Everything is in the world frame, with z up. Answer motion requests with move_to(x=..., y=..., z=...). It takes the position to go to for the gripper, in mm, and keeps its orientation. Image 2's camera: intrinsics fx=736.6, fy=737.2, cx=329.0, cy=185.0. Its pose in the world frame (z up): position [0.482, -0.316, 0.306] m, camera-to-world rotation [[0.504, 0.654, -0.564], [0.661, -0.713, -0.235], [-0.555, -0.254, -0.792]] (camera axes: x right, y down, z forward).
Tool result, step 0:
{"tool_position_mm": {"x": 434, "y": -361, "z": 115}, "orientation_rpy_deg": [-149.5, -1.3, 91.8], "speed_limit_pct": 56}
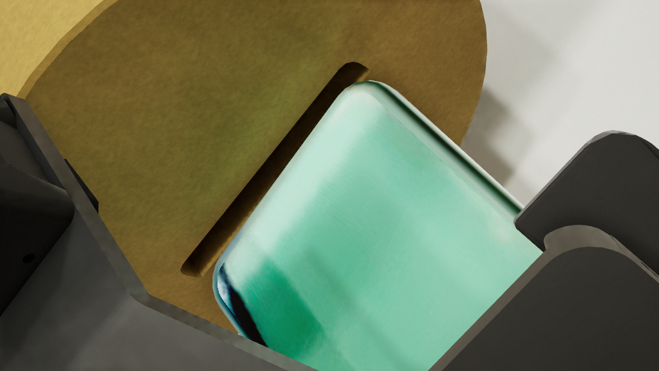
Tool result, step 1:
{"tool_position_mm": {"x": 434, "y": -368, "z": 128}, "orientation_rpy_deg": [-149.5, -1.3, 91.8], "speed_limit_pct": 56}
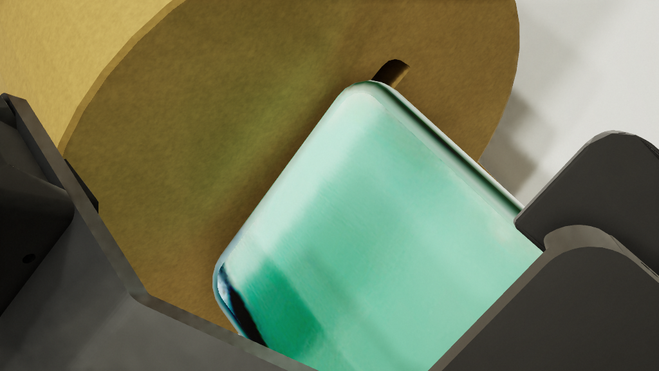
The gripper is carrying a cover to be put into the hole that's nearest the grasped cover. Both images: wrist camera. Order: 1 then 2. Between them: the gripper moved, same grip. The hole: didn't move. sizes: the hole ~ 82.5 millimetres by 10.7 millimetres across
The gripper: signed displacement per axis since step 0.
{"x": 0, "y": -7, "z": 13}

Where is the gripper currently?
{"x": 434, "y": -368, "z": 128}
